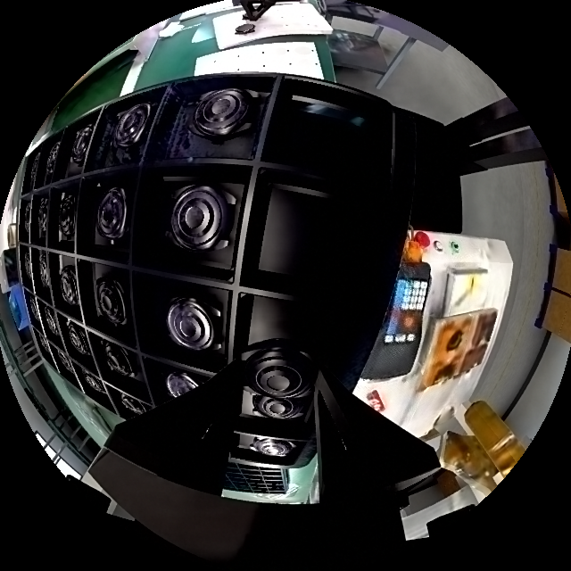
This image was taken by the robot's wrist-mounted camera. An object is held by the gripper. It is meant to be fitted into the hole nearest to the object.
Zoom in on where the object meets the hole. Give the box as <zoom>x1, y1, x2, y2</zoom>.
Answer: <zoom>190, 200, 420, 430</zoom>
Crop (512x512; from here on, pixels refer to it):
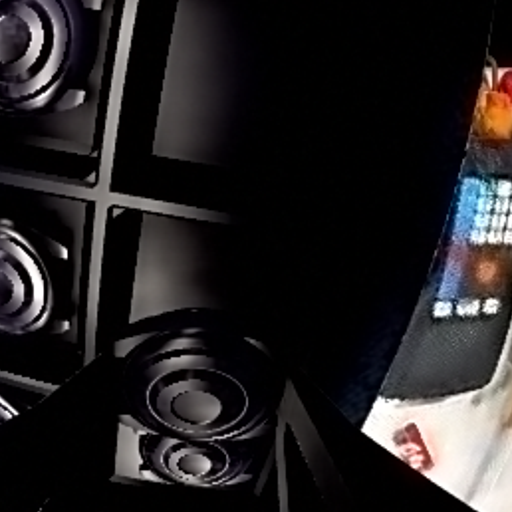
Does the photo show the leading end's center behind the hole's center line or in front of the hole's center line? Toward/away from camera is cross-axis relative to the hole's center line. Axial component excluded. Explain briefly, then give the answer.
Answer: Leading end at (199, 369), hole at (229, 337)
Gap along the axis ≈ 9.4 mm
Pushed straight in, it lands at (200, 347)
Its miss has a component of 9.9 px away from the viewer
Scale that way ≈ 3.12 px/mm
Offset = 9.9 / 3.12 = 3.2 mm
=> Behind
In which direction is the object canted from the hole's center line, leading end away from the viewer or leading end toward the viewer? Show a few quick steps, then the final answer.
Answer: Leading end at (199, 369)
10 mm back along its center line: (197, 399)
If it were straight, that would be at (198, 395)
The difference has a component of 3.4 px away from the viewer
At about 3.21 px/mm, that's 3.4 / 3.21 = 1.1 mm
Its back end leans asin(1.1 / 10) = 6° that way, so its leading end points toward the viewer
=> Toward
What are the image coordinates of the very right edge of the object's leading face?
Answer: (281, 369)
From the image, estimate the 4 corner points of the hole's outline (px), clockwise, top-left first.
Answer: (108, 205), (386, 251), (319, 428), (93, 399)
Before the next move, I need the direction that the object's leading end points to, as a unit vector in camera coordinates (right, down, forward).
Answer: [0.03, -0.36, 0.93]
